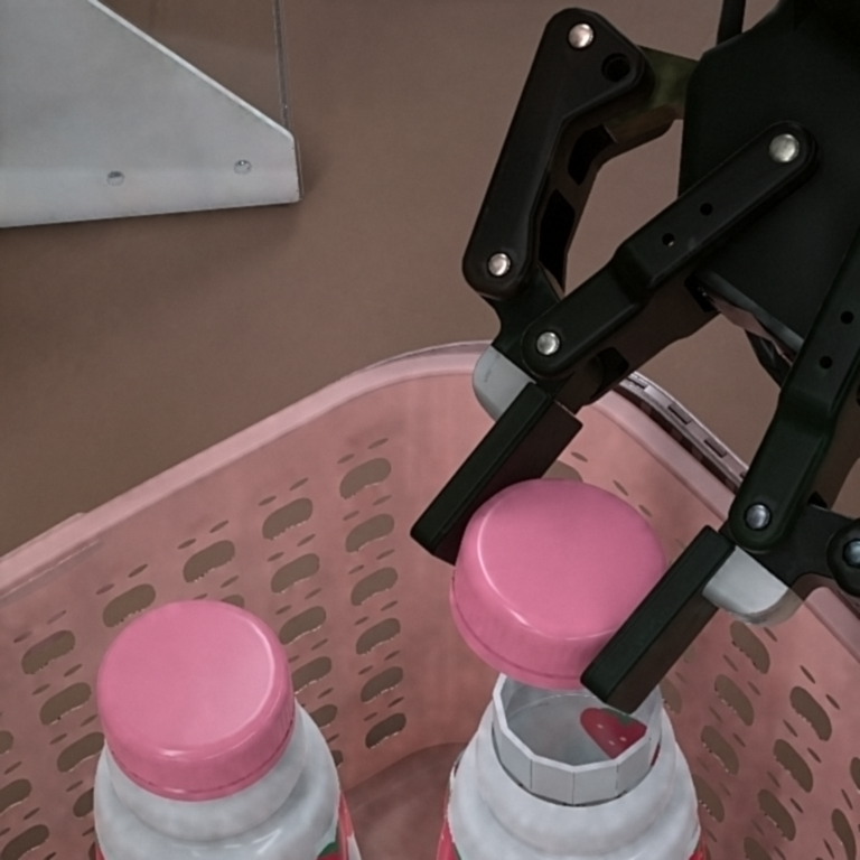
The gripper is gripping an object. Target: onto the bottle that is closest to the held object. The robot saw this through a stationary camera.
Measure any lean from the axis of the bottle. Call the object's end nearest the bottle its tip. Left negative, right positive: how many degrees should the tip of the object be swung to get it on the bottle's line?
9°
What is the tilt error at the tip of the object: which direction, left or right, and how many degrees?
Left, 9°
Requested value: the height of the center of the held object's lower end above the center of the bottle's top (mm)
31.9
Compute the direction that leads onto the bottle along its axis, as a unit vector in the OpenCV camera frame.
[0.02, 0.60, 0.80]
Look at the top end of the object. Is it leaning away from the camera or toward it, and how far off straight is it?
Away from the camera, 5 degrees
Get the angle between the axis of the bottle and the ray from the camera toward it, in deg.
31
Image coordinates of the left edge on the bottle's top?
(493, 694)
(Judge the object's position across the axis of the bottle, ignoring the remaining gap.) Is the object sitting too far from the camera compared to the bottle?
Yes
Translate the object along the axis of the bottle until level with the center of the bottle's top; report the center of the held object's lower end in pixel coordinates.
(549, 689)
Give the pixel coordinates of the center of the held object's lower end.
(552, 604)
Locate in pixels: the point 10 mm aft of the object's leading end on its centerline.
(561, 573)
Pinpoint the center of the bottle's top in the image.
(578, 697)
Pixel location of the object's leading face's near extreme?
(550, 689)
